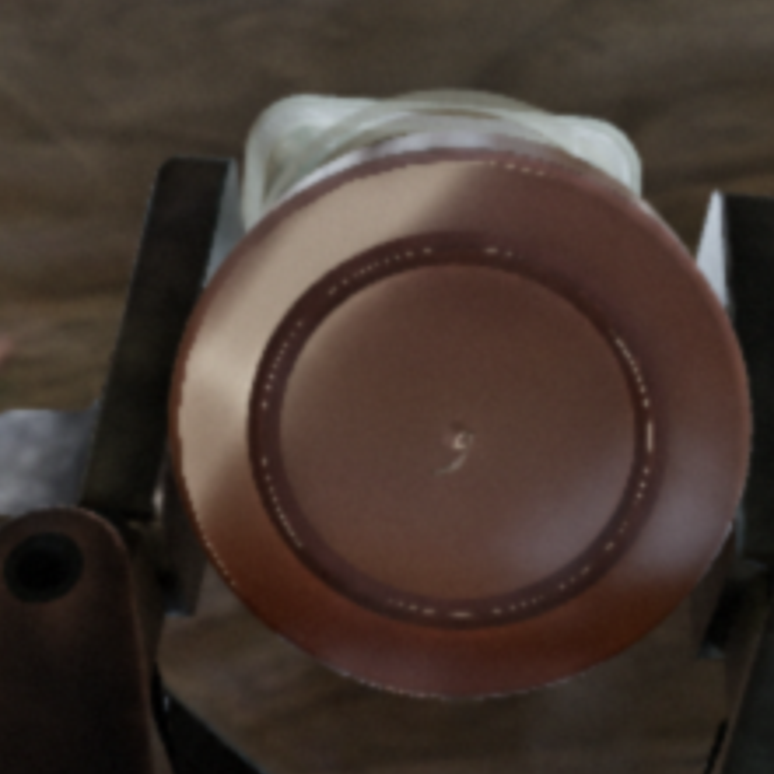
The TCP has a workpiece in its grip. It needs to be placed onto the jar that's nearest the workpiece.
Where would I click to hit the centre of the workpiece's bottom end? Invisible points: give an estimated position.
[458, 391]

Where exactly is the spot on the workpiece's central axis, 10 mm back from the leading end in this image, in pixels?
[456, 427]

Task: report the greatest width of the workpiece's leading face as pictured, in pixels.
530 px

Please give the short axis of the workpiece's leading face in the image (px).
501 px

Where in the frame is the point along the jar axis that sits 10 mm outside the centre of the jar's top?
[462, 296]

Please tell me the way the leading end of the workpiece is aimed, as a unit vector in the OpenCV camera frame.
[0.06, -0.22, 0.97]

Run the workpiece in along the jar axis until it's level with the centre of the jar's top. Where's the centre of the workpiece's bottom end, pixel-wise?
[447, 387]

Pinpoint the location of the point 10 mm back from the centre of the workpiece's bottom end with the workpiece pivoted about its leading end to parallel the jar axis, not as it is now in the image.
[470, 395]

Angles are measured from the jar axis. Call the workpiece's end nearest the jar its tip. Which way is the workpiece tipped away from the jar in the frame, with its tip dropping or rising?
rising

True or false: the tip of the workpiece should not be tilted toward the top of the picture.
True

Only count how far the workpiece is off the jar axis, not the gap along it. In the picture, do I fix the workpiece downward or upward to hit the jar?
Fix it upward in the picture.

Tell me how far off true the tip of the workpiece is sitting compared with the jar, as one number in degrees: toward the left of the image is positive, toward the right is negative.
-6.1°

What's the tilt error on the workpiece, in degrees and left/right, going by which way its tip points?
6.1° right
